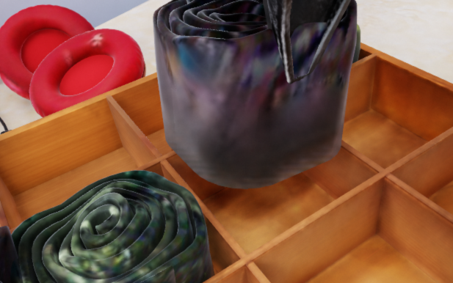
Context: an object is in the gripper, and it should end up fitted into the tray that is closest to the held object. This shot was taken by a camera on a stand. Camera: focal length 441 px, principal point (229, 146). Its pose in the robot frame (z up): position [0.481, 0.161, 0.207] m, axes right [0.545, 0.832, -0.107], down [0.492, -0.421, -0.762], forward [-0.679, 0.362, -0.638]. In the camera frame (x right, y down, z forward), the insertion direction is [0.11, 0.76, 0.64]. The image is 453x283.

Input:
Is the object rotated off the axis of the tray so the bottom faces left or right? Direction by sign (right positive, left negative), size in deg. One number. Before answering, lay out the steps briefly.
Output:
Bottom at (251, 136)
50 mm back along its center line: (250, 46)
If it were straight, that would be at (243, 52)
The difference has a component of 7.8 px right
At about 2.14 px/mm, that's 7.8 / 2.14 = 3.6 mm
Its top leans asin(3.6 / 50) = 4° that way, so its bottom points left
So: -4
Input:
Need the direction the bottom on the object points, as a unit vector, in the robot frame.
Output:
[0.07, -0.13, -0.99]
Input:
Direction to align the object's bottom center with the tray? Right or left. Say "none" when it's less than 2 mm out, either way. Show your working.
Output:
Bottom at (251, 136), tray at (266, 164)
Gap along the axis ≈ 9.9 mm
Pushed straight in, it lands at (253, 150)
Its miss has a component of 12.6 px left
Scale that way ≈ 1.87 px/mm
Offset = 12.6 / 1.87 = 6.7 mm
So: right
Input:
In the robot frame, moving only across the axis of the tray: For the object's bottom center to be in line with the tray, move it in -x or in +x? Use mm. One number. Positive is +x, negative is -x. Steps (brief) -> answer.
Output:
Move right ≈ 6.7 mm, along [0.54, 0.84, 0.00]
Move away from the camera ≈ -12.4 mm, along [-0.84, 0.54, 0.00]
x: 6.7 × 0.54 + -12.4 × -0.84 = 14.0 mm
So: 14.0
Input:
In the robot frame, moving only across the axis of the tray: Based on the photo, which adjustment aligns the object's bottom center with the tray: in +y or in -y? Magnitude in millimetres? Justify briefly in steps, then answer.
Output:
Move right ≈ 6.7 mm, along [0.54, 0.84, 0.00]
Move away from the camera ≈ -12.4 mm, along [-0.84, 0.54, 0.00]
y: 6.7 × 0.84 + -12.4 × 0.54 = -1.1 mm
So: -y, 1.1 mm
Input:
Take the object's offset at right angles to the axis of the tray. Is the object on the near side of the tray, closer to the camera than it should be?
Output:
No
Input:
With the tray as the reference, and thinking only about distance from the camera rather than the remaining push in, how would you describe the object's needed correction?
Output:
Closer to the camera
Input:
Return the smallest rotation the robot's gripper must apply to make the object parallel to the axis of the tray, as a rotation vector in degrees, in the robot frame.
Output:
[7, 4, 0]
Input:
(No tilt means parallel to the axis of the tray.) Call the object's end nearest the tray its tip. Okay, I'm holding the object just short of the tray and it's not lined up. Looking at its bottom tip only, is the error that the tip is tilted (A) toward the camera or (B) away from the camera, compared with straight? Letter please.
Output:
A
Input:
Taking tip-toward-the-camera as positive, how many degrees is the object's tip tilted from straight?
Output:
7 degrees
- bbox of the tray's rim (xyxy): [164, 102, 381, 255]
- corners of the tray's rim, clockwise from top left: (164, 158), (280, 102), (381, 171), (247, 255)
